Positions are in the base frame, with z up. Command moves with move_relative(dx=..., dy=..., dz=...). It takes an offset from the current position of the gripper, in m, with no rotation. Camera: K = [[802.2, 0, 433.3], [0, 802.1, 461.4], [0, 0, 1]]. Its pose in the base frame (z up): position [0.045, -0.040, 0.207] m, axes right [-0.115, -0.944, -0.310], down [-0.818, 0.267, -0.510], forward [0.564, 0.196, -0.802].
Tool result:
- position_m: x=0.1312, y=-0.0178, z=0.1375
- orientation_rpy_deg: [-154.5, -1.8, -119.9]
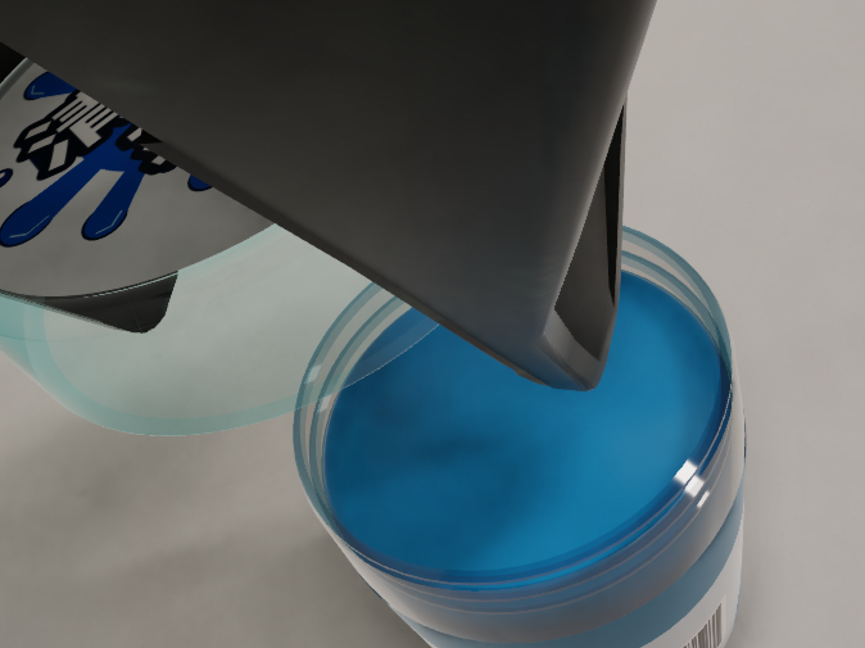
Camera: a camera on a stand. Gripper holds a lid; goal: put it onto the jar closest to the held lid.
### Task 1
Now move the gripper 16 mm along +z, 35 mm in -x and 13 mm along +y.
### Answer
move_relative(dx=-0.0350, dy=0.0130, dz=0.0160)

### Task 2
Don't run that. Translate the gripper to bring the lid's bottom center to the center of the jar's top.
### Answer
move_relative(dx=-0.0061, dy=-0.0166, dz=-0.0341)
